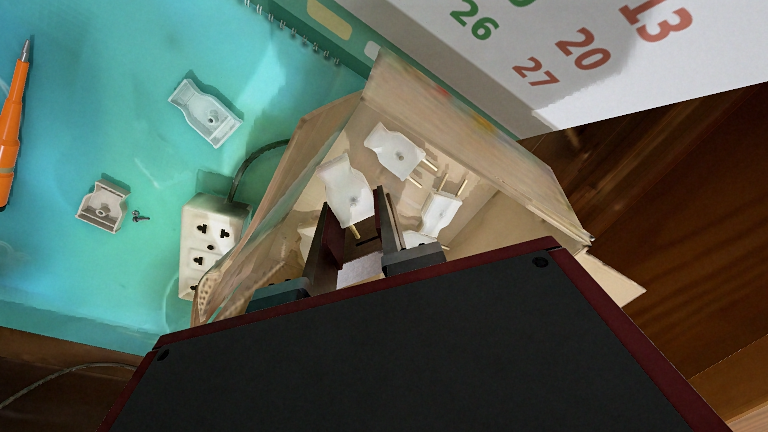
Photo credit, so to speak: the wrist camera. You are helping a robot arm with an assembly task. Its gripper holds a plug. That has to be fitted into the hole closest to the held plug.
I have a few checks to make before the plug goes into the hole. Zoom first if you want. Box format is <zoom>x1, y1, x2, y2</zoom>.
<zoom>290, 110, 440, 260</zoom>
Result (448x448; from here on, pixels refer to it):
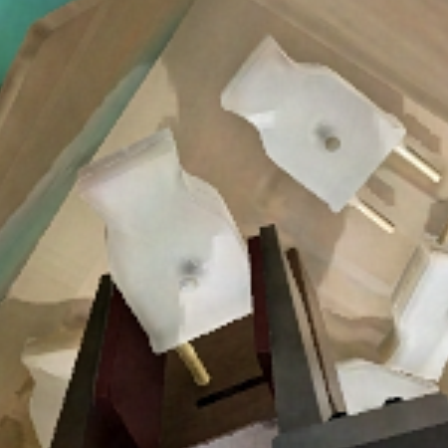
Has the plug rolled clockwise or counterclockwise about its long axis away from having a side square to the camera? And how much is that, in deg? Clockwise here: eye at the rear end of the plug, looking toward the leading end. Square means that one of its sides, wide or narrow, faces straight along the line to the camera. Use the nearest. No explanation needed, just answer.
9° clockwise
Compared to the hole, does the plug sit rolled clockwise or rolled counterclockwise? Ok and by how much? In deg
5° counterclockwise
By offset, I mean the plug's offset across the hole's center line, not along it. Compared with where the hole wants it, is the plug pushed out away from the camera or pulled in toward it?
Pushed out
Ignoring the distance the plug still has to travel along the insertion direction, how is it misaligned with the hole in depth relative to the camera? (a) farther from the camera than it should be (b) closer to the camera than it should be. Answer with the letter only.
a
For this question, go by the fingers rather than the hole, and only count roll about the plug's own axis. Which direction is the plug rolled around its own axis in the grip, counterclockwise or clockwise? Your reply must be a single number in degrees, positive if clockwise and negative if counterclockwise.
-8
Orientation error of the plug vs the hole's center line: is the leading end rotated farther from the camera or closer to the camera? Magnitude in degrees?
9° farther
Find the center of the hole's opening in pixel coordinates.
(240, 387)
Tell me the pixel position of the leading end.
(240, 364)
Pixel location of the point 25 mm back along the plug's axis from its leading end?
(197, 290)
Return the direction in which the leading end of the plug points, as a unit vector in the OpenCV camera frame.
[0.35, 0.70, 0.62]
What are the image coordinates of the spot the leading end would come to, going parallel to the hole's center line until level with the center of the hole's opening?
(242, 369)
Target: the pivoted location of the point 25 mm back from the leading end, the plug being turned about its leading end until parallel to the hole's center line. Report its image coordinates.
(196, 280)
